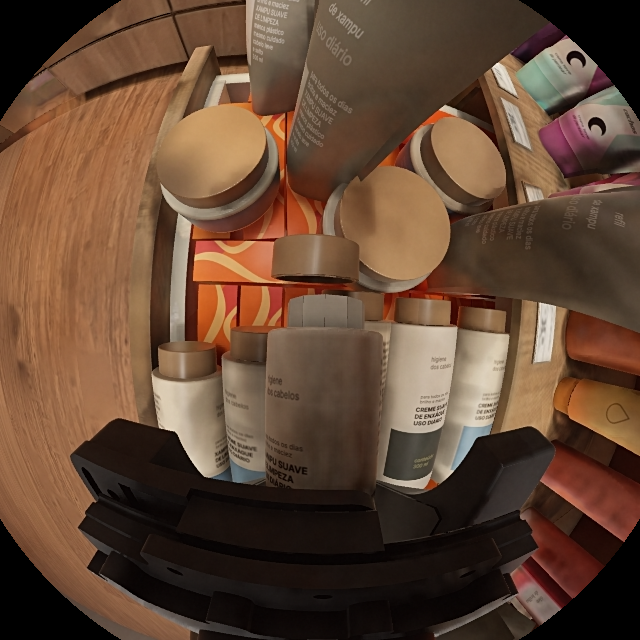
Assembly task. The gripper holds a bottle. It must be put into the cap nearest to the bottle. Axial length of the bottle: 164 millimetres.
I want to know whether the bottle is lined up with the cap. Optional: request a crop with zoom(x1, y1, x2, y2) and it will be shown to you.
zoom(210, 220, 500, 510)
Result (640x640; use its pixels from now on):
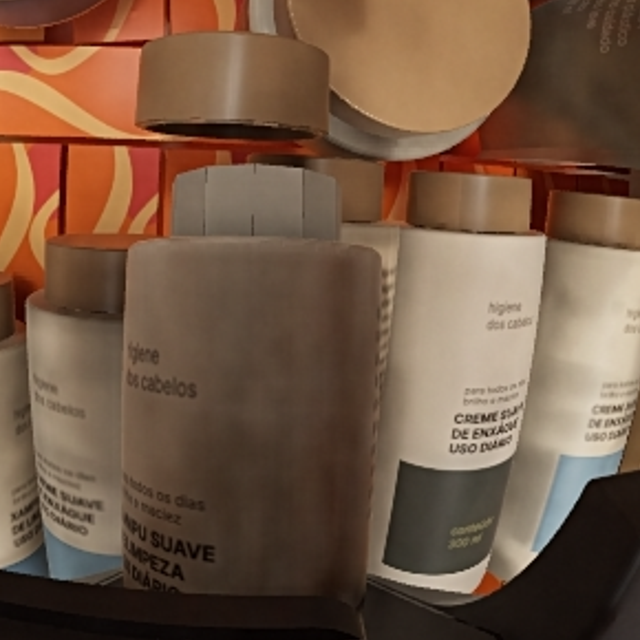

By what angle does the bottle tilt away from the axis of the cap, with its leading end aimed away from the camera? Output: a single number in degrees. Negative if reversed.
+13

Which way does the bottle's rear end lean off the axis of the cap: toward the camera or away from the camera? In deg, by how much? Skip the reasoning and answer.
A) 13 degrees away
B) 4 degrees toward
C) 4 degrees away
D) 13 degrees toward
D

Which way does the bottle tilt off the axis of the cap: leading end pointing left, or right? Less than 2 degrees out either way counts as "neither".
neither

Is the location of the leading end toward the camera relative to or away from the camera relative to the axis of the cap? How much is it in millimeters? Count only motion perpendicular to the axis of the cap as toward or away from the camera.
Unclear from this view: probably between 13.0 mm toward and 10.0 mm away. A closer look or another angle would help.

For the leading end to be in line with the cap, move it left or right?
Left

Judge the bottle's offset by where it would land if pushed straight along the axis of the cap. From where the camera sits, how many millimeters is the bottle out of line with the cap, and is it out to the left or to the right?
6.4 mm, to the right
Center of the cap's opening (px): (231, 132)
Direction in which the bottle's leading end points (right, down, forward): [0.03, -0.99, 0.16]
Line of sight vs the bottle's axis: 77 degrees
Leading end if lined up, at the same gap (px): (229, 184)
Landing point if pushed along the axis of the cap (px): (258, 133)
